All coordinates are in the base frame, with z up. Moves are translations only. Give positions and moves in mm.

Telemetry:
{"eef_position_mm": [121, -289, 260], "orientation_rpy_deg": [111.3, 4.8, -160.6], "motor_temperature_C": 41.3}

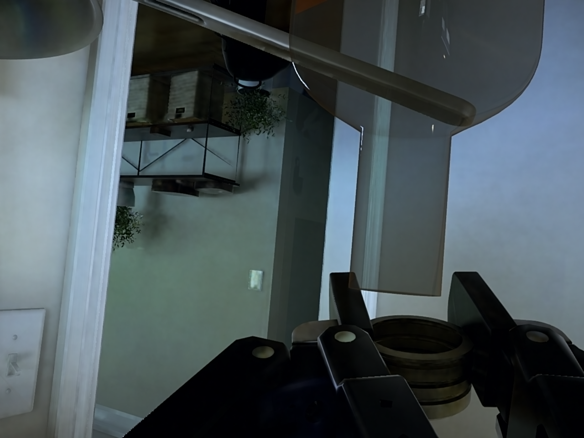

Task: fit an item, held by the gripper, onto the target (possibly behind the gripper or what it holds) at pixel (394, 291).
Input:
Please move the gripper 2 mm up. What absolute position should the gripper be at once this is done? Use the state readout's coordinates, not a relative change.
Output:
[121, -289, 262]
